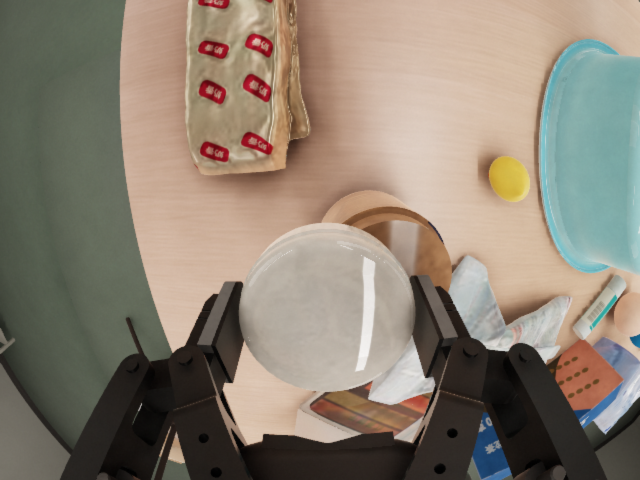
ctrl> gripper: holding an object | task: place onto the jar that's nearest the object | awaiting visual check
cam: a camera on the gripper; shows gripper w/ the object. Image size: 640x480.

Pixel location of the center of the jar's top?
(390, 285)
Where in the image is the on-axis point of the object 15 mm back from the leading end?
(327, 317)
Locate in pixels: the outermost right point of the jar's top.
(452, 266)
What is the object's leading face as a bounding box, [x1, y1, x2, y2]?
[249, 222, 404, 363]
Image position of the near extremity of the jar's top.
(377, 222)
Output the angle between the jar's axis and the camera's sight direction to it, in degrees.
31
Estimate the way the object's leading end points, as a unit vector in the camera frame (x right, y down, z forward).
[0.02, -0.22, 0.98]
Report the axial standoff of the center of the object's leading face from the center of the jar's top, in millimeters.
5.3
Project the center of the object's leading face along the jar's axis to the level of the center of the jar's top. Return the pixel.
(326, 295)
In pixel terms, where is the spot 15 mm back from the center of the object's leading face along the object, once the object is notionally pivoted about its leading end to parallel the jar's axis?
(328, 320)
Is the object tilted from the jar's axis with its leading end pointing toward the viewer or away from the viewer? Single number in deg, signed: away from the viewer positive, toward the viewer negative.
6
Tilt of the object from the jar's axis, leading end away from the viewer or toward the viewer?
away
